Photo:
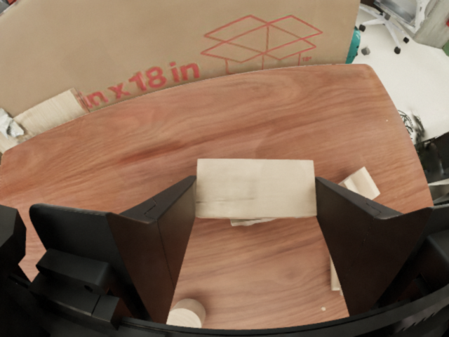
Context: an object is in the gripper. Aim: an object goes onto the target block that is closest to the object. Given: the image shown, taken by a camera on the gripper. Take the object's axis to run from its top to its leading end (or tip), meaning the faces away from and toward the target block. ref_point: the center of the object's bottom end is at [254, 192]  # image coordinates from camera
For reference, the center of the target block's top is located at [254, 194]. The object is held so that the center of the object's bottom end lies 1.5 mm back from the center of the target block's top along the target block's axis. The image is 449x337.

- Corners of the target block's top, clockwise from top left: [224, 172], [275, 165], [285, 216], [231, 224]
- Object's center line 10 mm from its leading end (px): [256, 189]
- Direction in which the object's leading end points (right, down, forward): [0.03, 0.26, 0.96]
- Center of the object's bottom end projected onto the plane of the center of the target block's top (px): [254, 192]
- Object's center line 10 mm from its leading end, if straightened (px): [257, 188]
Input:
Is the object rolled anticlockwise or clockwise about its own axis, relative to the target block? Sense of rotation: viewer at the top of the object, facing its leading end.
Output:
Clockwise
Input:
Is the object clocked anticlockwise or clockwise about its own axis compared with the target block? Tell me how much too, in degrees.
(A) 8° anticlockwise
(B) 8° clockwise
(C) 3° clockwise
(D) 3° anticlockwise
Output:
B
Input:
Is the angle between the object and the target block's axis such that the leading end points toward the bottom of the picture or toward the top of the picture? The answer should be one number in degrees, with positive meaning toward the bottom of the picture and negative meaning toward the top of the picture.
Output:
-2
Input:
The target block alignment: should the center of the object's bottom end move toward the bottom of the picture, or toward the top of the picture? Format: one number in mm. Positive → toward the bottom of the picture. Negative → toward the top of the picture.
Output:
0.7
